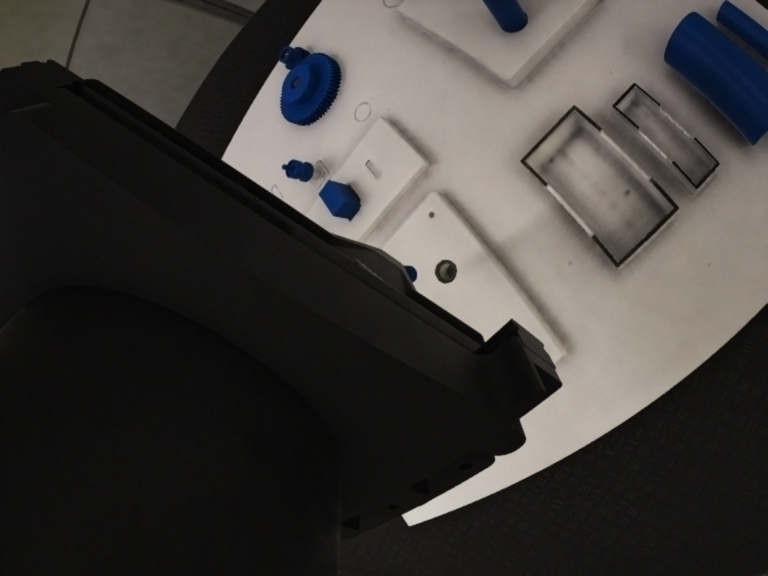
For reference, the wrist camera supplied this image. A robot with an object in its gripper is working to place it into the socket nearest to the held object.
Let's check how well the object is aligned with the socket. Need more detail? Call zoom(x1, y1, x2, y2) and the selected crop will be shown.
zoom(380, 220, 480, 320)
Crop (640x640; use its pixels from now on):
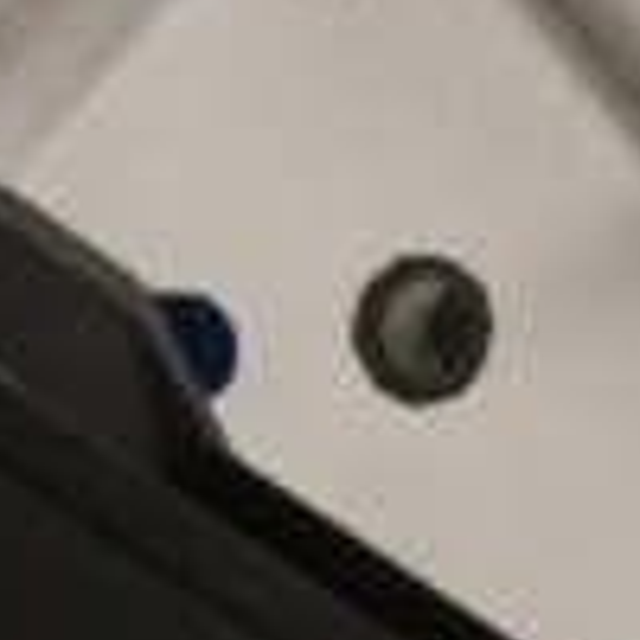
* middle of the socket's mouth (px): [421, 330]
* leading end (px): [186, 349]
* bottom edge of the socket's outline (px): [421, 383]
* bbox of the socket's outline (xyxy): [374, 276, 469, 383]
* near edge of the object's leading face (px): [239, 349]
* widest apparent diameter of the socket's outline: 107 px
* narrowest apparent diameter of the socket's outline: 94 px
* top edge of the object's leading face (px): [186, 291]
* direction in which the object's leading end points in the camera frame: [0.51, -0.05, 0.86]
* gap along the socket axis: 34.0 mm
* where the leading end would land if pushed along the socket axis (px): [405, 349]

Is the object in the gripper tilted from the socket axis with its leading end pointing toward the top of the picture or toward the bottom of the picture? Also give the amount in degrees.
Unclear from this view: somewhere between 12° up and 22° down. I'd look again from closer, or from another side.

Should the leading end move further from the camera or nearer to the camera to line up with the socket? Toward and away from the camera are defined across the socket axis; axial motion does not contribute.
nearer

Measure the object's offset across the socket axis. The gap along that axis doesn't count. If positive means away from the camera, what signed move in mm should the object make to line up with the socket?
-1.5 mm

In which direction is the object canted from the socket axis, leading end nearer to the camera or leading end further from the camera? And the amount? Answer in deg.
Unclear from this view: probably between 7° nearer and 27° further. I'd look again from closer, or from another side.
